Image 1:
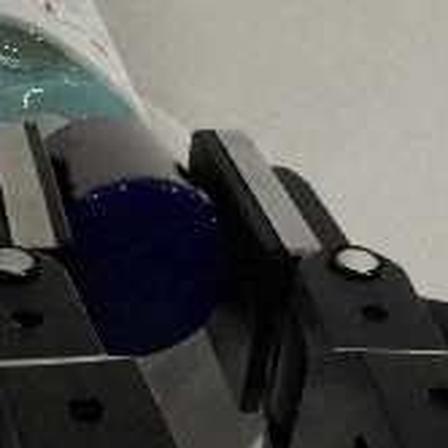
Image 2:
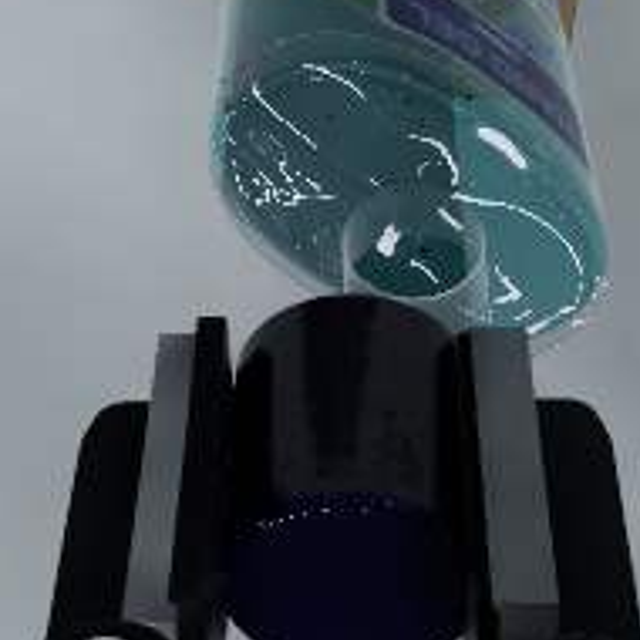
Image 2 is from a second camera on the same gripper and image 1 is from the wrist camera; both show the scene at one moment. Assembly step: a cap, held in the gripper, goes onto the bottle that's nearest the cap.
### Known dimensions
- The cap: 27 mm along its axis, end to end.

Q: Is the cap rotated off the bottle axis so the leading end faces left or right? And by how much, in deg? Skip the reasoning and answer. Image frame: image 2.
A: right, 1 deg

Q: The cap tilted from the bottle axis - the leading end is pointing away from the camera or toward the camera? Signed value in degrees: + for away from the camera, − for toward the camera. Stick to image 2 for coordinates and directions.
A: -6

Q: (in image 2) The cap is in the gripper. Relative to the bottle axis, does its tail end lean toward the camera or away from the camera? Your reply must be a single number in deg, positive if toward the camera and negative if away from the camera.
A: -6

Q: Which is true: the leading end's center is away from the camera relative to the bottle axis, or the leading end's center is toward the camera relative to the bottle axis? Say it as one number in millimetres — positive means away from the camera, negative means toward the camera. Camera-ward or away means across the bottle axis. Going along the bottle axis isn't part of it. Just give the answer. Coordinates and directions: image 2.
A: 3

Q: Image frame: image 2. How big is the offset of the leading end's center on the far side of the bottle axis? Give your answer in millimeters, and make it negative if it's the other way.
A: 3
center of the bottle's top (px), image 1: [37, 157]
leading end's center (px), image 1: [99, 195]
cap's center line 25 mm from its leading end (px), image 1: [134, 268]
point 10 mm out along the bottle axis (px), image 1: [44, 187]
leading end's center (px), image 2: [353, 379]
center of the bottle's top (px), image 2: [411, 242]
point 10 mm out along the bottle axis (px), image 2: [414, 297]
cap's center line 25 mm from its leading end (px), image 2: [350, 579]
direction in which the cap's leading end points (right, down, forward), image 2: [0.06, -0.57, 0.82]
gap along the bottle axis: 19 mm
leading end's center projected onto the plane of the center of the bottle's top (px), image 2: [353, 268]
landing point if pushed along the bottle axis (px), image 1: [79, 138]
